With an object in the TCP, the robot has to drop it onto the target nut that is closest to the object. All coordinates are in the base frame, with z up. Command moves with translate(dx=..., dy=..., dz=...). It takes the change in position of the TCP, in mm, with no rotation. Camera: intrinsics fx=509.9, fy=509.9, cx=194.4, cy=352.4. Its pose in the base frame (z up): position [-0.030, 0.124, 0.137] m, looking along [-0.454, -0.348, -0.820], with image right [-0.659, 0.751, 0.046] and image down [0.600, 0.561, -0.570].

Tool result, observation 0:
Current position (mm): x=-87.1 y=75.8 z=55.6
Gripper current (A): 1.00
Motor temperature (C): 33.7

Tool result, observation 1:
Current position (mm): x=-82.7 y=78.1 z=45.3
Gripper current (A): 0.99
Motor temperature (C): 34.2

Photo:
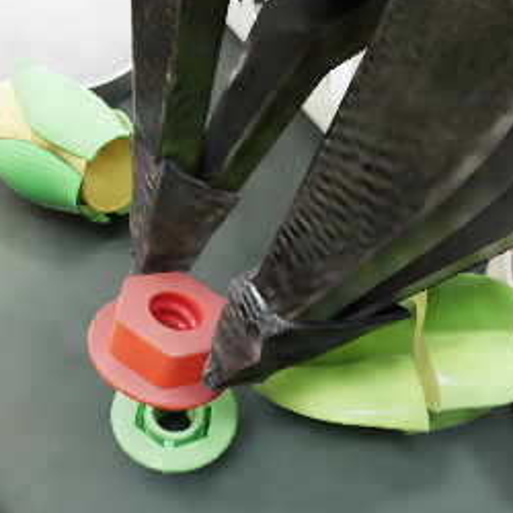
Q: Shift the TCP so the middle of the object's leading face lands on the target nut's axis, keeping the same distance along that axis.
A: translate(dx=-1.3, dy=3.1, dz=0.0)
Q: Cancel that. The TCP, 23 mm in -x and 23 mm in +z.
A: translate(dx=-23.0, dy=0.0, dz=23.0)
